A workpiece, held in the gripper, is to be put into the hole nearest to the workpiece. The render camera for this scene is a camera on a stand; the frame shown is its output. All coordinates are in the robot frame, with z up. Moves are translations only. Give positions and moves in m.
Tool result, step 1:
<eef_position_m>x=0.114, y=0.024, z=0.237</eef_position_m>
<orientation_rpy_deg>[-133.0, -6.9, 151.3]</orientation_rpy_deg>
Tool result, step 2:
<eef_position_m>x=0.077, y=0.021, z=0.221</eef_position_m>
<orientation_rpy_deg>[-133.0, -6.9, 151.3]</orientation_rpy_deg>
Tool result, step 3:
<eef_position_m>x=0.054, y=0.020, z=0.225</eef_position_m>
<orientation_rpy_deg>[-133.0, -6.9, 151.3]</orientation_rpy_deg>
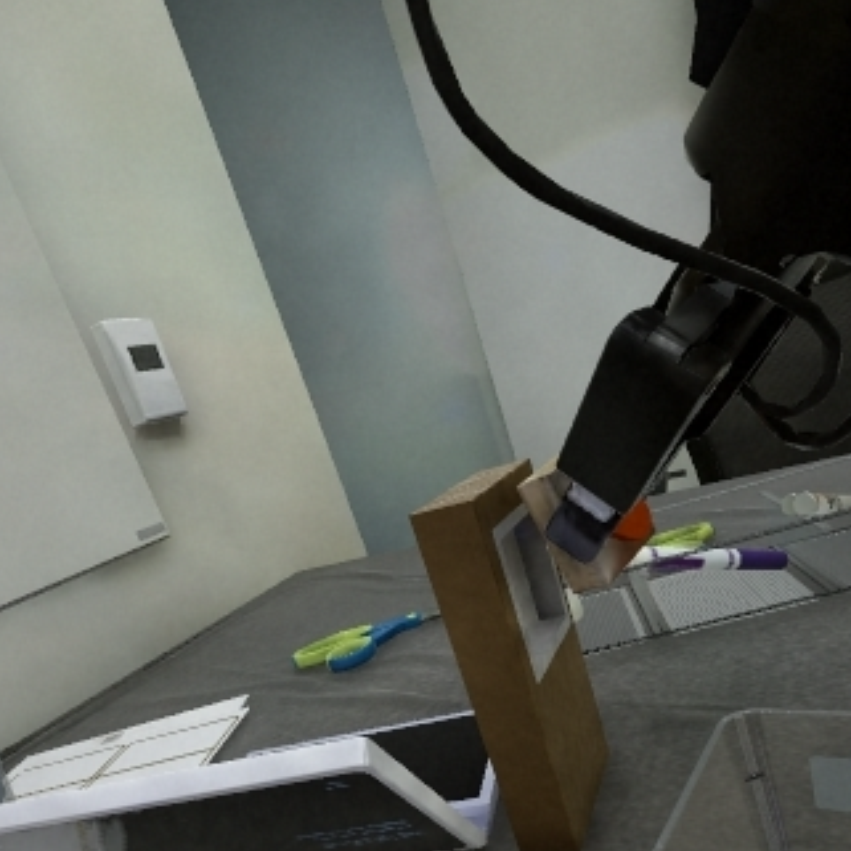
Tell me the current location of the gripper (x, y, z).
x=0.054, y=0.020, z=0.225
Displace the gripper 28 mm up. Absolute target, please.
x=0.054, y=0.020, z=0.253
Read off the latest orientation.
[-133.0, -6.9, 151.3]
